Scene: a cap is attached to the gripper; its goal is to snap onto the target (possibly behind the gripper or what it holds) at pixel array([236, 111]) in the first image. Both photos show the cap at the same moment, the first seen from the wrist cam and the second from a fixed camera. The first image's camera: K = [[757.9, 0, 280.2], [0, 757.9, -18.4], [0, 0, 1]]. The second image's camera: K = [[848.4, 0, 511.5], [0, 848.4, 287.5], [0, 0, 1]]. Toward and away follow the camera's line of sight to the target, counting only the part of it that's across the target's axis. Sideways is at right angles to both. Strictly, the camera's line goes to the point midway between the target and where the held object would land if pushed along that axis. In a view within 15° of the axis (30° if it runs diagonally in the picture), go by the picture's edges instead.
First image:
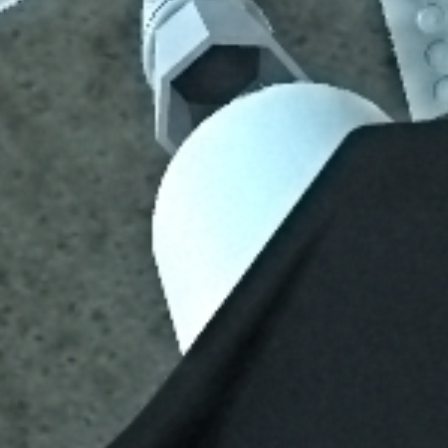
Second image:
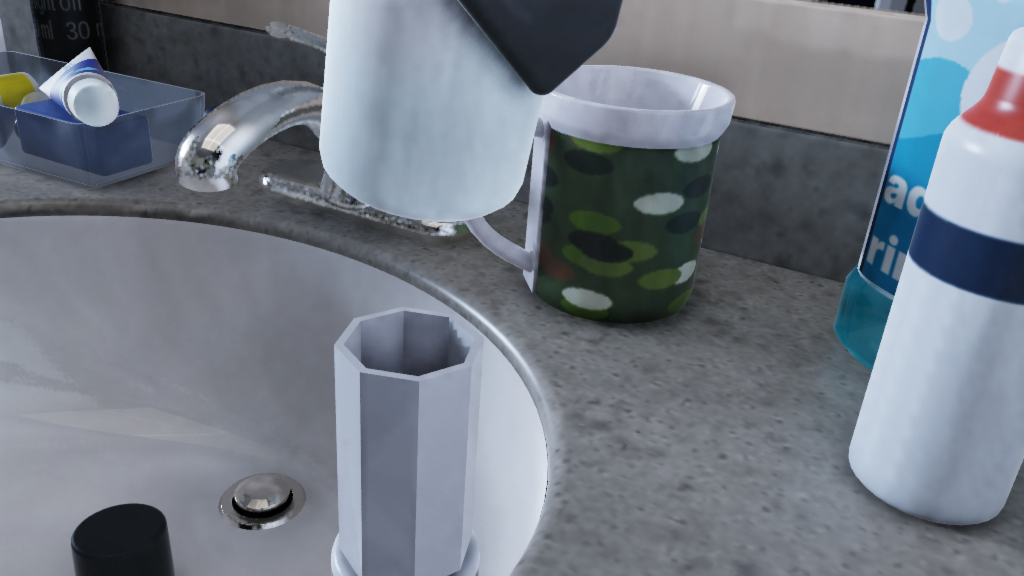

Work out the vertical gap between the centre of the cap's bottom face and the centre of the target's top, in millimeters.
30 mm
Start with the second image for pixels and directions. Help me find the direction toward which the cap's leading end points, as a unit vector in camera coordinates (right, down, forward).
[-0.20, 0.79, 0.58]
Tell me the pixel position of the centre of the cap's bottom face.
(421, 172)
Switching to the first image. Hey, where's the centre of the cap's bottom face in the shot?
(282, 200)
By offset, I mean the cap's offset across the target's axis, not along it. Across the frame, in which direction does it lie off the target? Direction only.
right
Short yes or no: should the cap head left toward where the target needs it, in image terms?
Yes
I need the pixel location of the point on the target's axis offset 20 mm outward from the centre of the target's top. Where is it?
(255, 153)
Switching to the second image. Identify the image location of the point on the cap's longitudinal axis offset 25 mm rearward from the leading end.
(447, 6)
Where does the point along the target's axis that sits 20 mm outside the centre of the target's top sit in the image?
(412, 229)
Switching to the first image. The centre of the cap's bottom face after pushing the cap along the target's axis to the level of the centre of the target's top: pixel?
(246, 124)
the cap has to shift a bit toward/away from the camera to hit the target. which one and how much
toward, 3 mm
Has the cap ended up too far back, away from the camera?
Yes
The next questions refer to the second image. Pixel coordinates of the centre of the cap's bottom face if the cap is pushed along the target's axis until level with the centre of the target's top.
(417, 348)
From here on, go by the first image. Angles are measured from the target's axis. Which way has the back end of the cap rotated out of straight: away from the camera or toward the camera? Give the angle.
Away from the camera, 12°
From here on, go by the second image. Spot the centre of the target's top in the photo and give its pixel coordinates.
(410, 341)
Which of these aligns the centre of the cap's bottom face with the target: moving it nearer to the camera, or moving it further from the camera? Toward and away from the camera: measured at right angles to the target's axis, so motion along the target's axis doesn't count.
Further
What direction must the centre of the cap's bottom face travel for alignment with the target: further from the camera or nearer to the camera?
Further
